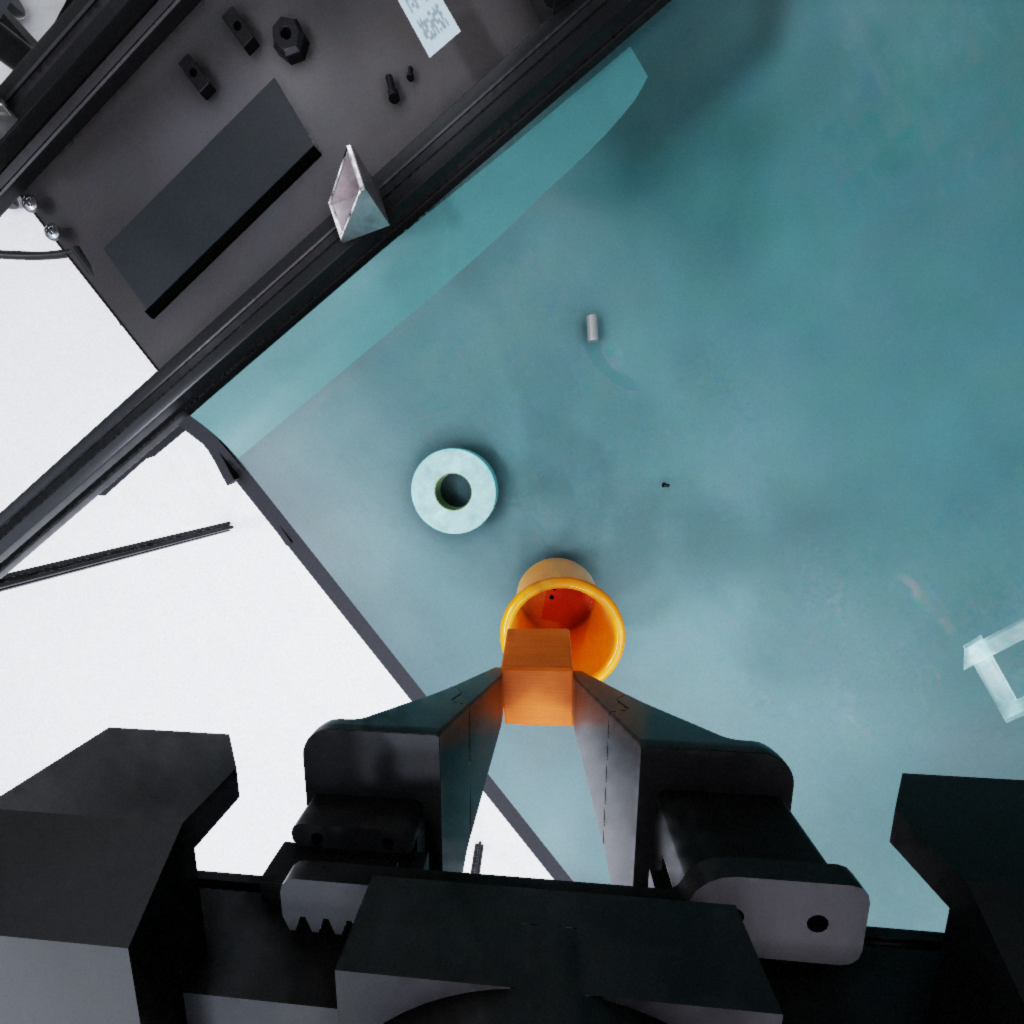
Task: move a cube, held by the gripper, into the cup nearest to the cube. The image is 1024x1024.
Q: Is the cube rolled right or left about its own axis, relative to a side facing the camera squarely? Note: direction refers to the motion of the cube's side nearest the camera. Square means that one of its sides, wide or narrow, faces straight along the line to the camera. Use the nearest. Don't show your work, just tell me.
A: left
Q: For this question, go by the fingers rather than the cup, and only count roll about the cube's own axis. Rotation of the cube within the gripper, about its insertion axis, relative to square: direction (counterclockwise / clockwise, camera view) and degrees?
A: counterclockwise, 3°
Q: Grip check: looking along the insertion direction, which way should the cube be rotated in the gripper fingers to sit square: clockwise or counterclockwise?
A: Clockwise
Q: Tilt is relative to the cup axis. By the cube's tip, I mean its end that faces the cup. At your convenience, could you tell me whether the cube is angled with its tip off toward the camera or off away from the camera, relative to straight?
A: Toward
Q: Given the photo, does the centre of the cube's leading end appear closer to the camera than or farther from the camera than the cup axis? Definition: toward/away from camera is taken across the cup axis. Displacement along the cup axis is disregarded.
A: closer
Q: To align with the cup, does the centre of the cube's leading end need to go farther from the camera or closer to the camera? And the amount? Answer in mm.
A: 5.3 mm farther
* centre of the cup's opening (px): (562, 638)
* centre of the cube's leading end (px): (539, 653)
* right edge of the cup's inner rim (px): (616, 636)
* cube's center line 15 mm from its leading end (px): (538, 678)
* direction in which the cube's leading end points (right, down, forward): [0.09, -0.30, 0.95]
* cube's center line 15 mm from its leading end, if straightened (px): (539, 673)
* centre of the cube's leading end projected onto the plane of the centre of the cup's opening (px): (538, 629)
